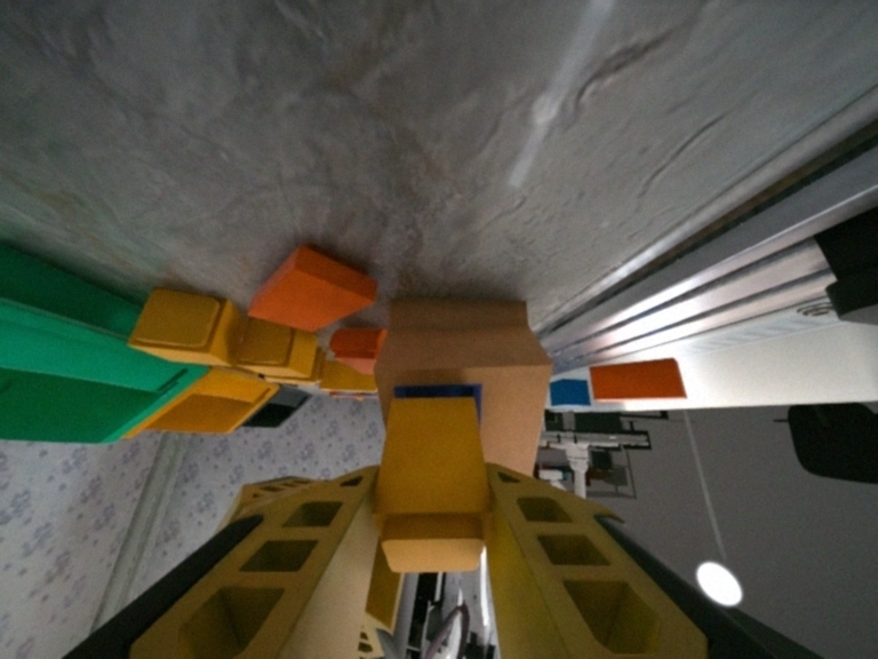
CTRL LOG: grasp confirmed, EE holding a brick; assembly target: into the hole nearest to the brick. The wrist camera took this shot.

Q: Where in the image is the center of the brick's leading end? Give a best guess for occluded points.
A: (434, 423)
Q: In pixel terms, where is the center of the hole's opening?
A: (439, 417)
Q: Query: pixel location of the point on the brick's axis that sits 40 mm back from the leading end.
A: (433, 542)
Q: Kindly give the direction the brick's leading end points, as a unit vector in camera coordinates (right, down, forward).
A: [-0.01, -0.55, 0.83]
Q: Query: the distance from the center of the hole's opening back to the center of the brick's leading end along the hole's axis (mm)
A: 3.8 mm
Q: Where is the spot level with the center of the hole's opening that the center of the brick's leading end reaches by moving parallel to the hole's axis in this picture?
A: (434, 416)
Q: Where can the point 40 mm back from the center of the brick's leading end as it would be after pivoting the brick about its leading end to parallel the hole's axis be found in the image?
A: (430, 536)
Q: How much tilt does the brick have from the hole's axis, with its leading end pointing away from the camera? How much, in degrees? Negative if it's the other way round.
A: -6
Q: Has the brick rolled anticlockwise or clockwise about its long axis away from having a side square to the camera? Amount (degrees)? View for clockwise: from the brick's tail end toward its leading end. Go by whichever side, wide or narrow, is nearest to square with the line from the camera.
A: Anticlockwise, 1°
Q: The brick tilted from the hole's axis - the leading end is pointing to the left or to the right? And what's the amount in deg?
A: Left, 1°
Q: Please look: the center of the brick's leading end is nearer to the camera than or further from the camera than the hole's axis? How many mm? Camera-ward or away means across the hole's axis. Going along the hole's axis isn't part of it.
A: Nearer, 0.1 mm
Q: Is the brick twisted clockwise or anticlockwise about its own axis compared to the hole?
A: Clockwise
